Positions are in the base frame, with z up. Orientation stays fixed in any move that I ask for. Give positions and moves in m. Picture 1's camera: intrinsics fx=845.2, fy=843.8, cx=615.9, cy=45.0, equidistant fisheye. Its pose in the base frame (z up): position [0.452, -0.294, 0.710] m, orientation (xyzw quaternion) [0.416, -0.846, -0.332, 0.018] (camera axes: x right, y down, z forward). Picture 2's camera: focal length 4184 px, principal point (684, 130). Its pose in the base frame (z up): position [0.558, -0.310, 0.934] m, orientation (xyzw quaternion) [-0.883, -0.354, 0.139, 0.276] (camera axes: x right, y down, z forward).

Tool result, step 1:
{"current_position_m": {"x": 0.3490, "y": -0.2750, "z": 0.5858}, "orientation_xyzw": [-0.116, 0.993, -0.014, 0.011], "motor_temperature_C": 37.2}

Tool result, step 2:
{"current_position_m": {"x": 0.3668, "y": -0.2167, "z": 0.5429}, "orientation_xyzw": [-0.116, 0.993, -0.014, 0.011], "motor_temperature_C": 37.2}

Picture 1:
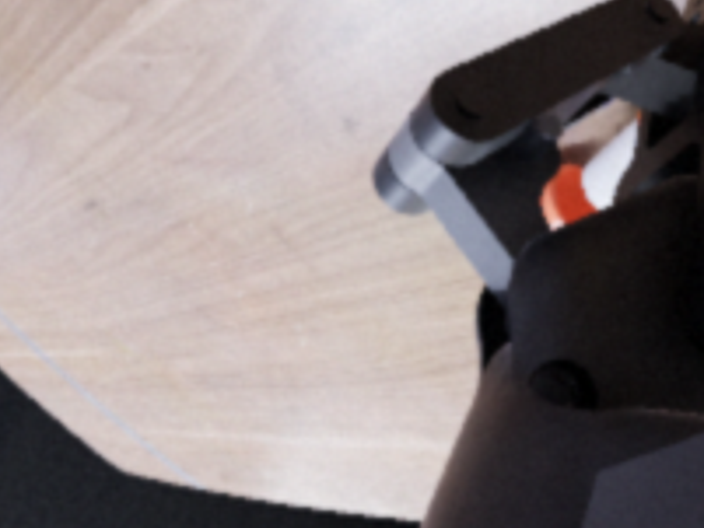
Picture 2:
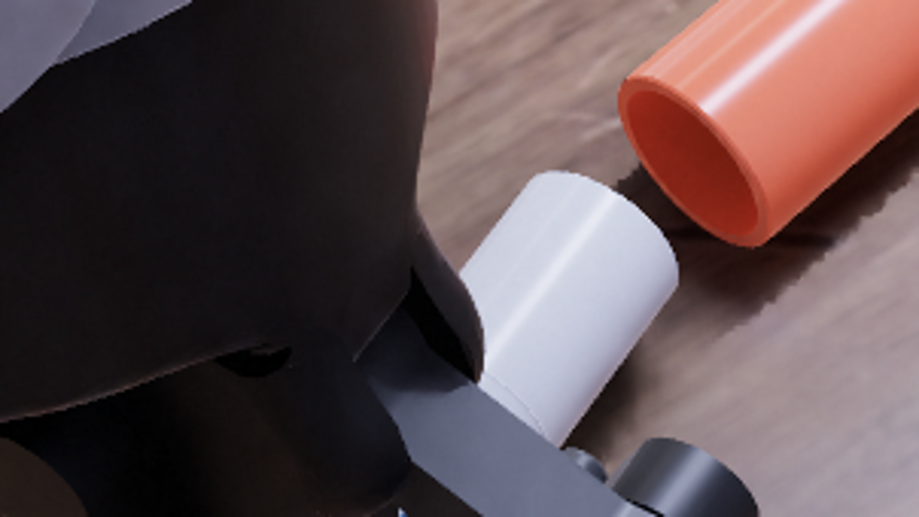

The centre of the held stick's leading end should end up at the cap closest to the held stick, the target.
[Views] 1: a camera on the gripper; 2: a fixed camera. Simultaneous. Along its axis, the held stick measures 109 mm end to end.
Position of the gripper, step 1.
{"x": 0.3490, "y": -0.2750, "z": 0.5858}
